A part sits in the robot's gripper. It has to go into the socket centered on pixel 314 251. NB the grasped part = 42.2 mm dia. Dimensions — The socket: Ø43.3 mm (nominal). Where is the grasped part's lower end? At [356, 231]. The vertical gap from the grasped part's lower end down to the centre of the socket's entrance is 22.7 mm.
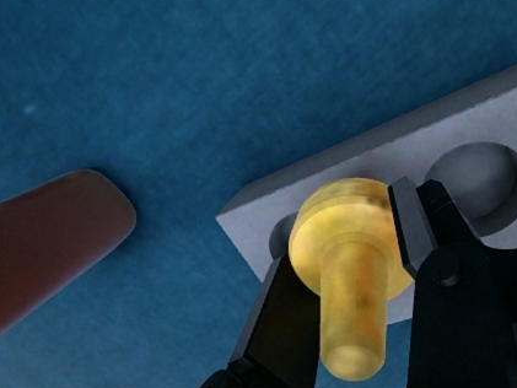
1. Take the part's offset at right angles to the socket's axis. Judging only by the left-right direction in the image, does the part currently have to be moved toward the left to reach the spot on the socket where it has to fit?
Yes
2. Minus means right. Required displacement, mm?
14 mm
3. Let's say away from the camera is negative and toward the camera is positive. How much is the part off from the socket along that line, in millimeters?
+31 mm
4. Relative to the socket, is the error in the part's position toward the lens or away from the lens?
Toward the lens
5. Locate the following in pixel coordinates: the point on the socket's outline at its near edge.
[322, 211]
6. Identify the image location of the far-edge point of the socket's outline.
[308, 286]
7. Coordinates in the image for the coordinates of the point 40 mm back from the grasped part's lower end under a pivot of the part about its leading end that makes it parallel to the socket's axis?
[346, 334]
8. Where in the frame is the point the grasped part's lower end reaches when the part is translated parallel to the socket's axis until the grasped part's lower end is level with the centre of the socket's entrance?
[359, 200]
